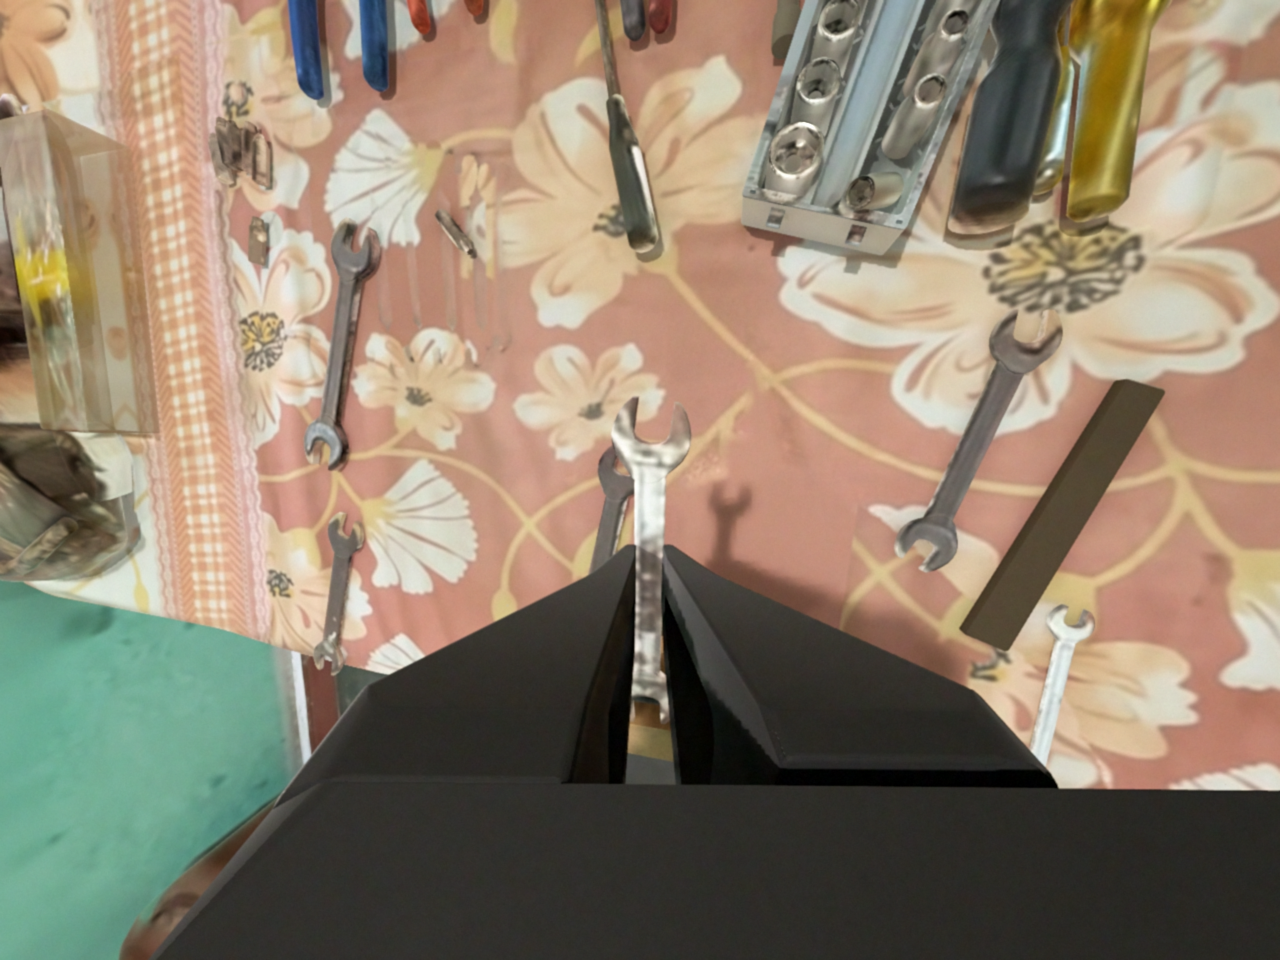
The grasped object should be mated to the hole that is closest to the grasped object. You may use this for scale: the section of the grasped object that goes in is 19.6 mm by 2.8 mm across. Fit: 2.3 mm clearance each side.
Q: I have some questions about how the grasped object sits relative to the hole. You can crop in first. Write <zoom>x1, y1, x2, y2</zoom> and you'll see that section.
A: <zoom>500, 520, 820, 840</zoom>
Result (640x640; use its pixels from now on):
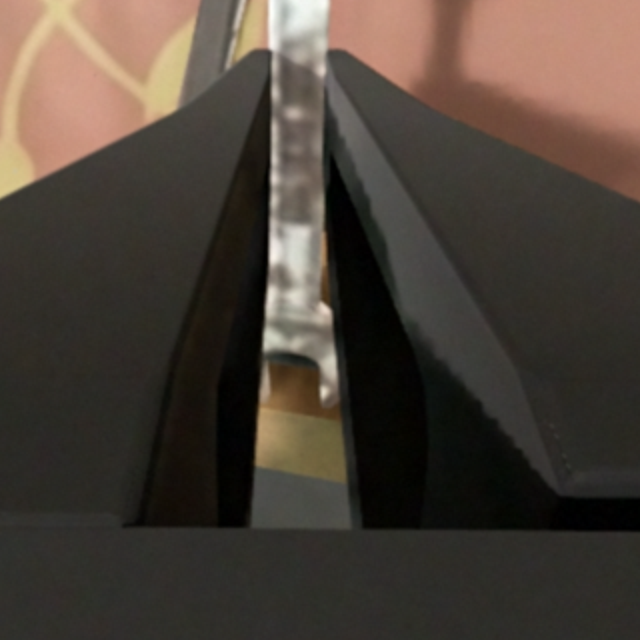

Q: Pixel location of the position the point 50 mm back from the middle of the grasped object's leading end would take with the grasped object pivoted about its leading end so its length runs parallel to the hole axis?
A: (258, 182)

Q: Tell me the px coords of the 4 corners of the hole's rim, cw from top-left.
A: (229, 311), (361, 331), (356, 373), (218, 350)

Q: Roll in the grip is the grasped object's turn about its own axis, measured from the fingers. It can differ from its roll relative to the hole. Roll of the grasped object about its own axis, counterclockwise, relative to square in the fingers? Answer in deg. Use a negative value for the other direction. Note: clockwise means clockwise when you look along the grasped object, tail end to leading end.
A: -6

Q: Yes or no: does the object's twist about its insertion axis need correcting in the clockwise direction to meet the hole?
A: Yes

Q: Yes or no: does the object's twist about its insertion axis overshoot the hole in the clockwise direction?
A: No

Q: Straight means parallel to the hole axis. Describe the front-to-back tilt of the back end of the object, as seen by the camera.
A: Leaning away from the camera

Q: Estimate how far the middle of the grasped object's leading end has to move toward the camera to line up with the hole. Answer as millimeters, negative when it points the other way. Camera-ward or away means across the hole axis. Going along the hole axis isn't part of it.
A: -11.6

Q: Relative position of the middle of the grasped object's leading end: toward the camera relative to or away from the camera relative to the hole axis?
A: toward

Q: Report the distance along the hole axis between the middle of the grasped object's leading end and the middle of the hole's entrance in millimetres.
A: 3.5 mm

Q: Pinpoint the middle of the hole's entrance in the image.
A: (290, 341)

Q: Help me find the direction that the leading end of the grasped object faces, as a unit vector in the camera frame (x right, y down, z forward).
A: [-0.02, 0.94, 0.34]

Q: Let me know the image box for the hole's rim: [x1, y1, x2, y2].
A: [218, 311, 361, 373]

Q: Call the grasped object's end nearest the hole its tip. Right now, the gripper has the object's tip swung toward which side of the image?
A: Left

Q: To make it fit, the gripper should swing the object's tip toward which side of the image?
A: Right

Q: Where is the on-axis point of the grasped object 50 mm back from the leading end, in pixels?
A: (300, 134)

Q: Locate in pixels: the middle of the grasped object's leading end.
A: (292, 399)
